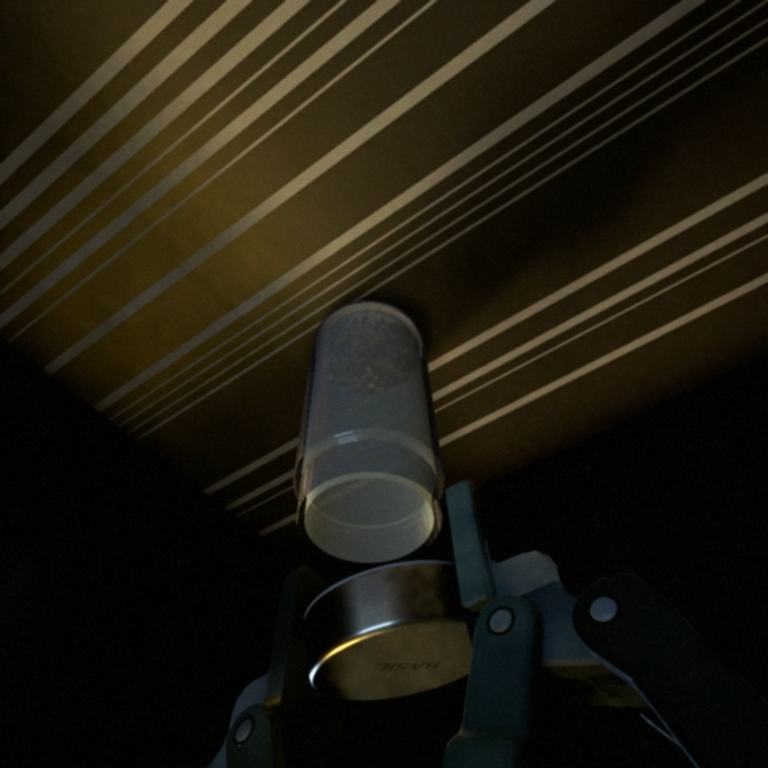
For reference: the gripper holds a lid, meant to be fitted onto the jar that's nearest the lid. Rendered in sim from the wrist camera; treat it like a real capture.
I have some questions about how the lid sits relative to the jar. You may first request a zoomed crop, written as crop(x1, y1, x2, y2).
crop(210, 410, 530, 730)
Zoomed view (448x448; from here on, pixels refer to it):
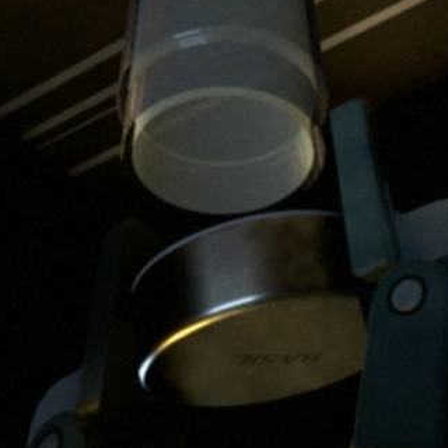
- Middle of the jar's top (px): (222, 111)
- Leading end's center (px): (260, 275)
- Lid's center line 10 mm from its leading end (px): (271, 334)
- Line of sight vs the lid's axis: 67°
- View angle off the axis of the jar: 47°
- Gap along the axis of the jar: 35.5 mm
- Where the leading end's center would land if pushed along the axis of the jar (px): (253, 120)
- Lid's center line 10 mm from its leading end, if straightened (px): (262, 331)

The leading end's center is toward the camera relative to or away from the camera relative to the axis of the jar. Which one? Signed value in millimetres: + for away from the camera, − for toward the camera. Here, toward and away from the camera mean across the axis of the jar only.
2.9

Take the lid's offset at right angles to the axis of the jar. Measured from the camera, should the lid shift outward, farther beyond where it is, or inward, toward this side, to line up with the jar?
Inward

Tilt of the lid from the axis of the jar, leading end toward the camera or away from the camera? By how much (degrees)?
Toward, 8°

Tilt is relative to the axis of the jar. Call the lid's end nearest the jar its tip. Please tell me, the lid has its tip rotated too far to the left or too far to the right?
Too far to the left.

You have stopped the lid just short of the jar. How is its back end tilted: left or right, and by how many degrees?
Right, 9°
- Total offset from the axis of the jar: 6.9 mm
